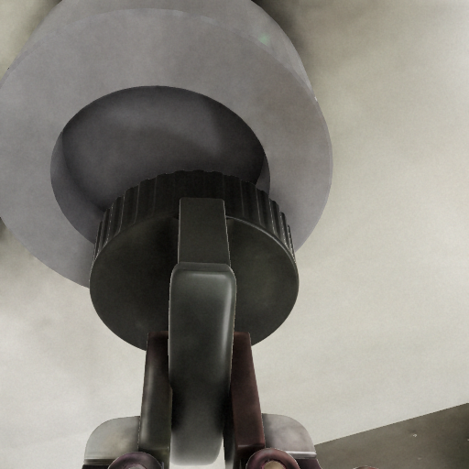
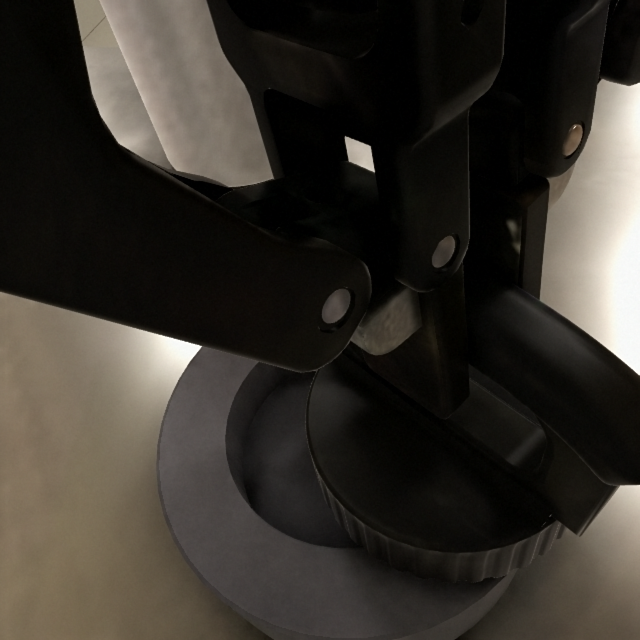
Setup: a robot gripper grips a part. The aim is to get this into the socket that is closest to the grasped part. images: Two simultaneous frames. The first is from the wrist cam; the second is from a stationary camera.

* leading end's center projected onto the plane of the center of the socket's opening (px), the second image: (444, 449)
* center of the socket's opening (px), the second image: (346, 421)
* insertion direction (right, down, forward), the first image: [-0.06, -0.65, 0.76]
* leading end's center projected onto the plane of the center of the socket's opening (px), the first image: (195, 247)

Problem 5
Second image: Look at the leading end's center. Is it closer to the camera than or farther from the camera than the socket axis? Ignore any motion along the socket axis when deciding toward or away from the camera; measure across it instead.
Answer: closer
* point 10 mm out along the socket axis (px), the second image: (342, 404)
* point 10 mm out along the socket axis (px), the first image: (160, 206)
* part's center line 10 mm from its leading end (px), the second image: (445, 429)
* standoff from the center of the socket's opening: 1.9 mm
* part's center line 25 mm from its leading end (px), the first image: (196, 302)
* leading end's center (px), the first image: (195, 251)

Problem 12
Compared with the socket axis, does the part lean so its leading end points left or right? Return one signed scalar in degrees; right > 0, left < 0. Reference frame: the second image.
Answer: +0.2

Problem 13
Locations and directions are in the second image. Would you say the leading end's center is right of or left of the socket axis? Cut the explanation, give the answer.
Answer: right

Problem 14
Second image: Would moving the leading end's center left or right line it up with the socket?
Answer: left
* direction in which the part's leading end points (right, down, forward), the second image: [0.15, 0.61, 0.78]
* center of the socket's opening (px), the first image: (162, 187)
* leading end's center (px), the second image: (444, 446)
